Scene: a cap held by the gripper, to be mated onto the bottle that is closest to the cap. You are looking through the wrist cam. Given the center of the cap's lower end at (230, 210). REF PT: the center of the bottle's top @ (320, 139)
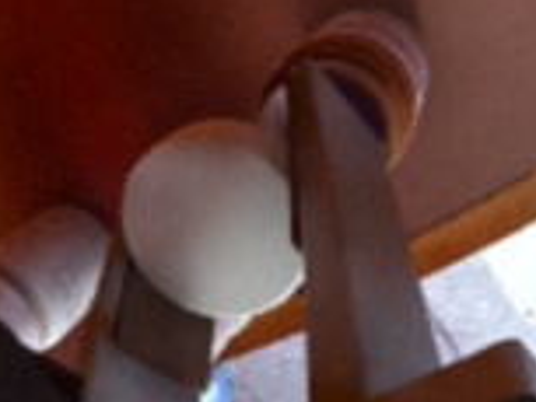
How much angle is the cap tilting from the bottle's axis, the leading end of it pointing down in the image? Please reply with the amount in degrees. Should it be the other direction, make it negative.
3

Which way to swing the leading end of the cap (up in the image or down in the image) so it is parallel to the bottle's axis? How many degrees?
3° up

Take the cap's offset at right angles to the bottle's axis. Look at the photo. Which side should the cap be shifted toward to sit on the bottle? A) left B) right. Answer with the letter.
B

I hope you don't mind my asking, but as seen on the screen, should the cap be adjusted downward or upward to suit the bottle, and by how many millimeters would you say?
Upward, 8 mm

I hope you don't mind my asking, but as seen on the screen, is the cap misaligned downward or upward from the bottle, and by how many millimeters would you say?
Downward, 8 mm

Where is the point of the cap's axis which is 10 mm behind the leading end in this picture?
(212, 231)

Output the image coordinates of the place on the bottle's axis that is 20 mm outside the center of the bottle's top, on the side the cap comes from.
(295, 174)

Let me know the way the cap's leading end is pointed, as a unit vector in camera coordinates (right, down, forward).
[0.35, -0.19, 0.92]

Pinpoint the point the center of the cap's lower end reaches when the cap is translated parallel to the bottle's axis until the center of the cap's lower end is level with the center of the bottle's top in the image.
(266, 167)

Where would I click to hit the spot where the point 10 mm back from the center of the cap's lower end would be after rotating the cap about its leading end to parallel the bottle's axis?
(210, 233)
